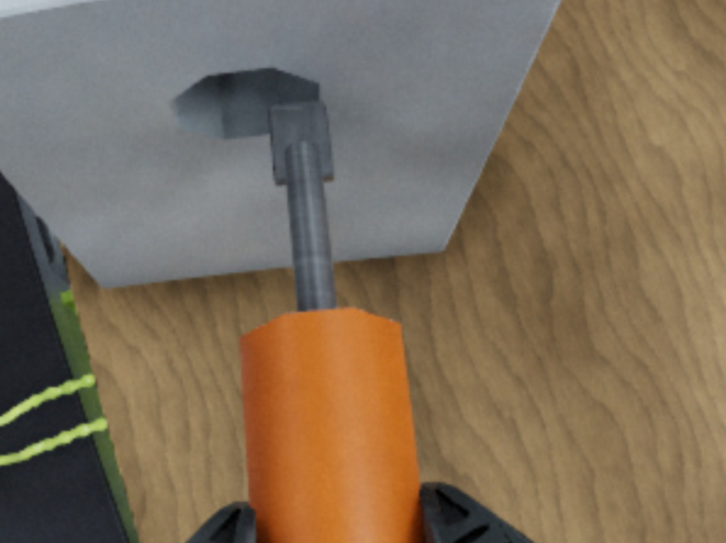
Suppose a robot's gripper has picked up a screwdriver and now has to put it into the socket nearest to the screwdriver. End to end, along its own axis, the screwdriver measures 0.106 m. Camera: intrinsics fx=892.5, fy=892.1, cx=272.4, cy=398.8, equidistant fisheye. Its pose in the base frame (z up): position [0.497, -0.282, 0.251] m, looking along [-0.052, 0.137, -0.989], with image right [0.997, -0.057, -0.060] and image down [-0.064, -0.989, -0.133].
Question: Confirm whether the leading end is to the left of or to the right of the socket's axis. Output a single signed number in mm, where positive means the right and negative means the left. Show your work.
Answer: Leading end at [296, 104], socket at [246, 106]
Gap along the axis ≈ 1.7 mm
Pushed straight in, it lands at [295, 93]
Its miss has a component of 50.0 px to the right
Scale that way ≈ 7.1 px/mm
Offset = 50.0 / 7.1 = 7.0 mm
So: +7.0

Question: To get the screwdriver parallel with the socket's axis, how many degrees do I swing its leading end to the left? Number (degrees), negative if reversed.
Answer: +1

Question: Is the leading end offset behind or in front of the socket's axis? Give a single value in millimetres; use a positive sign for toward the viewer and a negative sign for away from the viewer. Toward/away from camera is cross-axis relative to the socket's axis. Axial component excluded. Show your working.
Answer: Leading end at [296, 104], socket at [246, 106]
Gap along the axis ≈ 1.7 mm
Pushed straight in, it lands at [295, 93]
Its miss has a component of 7.2 px toward the viewer
Scale that way ≈ 3.18 px/mm
Offset = 7.2 / 3.18 = 2.3 mm
So: +2.3

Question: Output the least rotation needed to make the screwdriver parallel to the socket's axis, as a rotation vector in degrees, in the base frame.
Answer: [11, 0, 1]

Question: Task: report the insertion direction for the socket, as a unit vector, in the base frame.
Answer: [-0.05, 1.00, 0.00]

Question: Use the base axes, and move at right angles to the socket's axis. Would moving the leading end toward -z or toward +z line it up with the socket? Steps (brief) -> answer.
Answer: Move to the right ≈ -7.0 mm, along [1.00, 0.05, -0.01]
Move away from the viewer ≈ 2.3 mm, along [-0.01, 0.00, -1.00]
z: -7.0 × -0.01 + 2.3 × -1.0 = -2.2 mm
So: -z

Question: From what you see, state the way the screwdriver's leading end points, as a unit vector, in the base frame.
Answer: [-0.02, 0.98, -0.19]

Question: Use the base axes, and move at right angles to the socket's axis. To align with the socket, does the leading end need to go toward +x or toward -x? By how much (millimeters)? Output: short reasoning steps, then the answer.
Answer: Move to the right ≈ -7.0 mm, along [1.00, 0.05, -0.01]
Move away from the viewer ≈ 2.3 mm, along [-0.01, 0.00, -1.00]
x: -7.0 × 1.0 + 2.3 × -0.01 = -7.0 mm
So: -x, 7.0 mm

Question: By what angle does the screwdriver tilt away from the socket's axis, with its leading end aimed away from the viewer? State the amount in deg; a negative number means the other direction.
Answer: +11

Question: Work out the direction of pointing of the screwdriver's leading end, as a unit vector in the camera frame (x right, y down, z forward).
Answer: [-0.07, -0.94, 0.32]

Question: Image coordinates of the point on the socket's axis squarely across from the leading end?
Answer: [247, 116]

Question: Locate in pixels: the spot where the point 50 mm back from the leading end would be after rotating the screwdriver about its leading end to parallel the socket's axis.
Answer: [339, 464]
